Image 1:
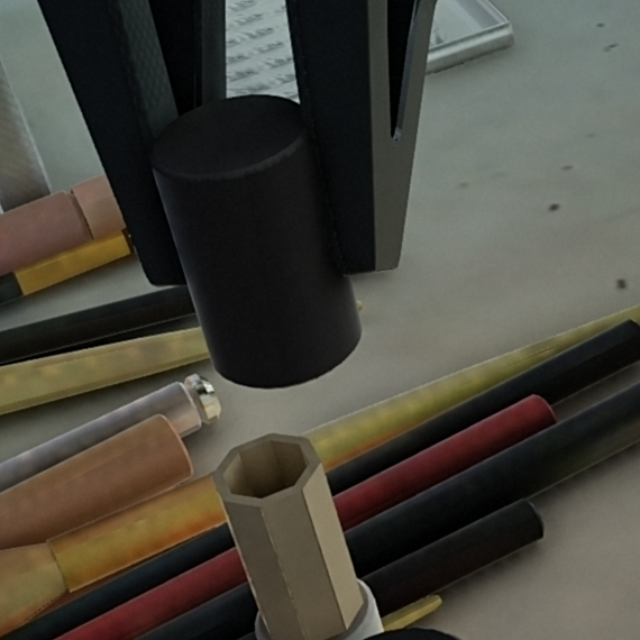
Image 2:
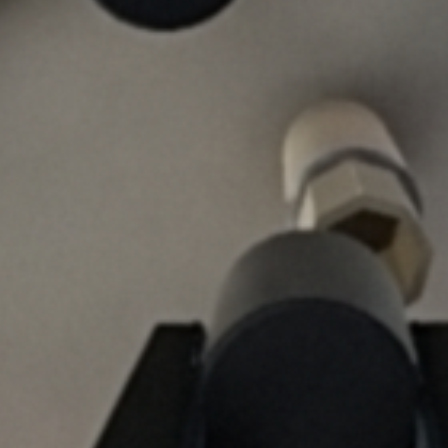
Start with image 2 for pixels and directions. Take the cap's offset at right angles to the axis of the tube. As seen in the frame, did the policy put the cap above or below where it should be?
Below
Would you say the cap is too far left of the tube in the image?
Yes
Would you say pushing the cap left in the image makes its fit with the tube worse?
Yes
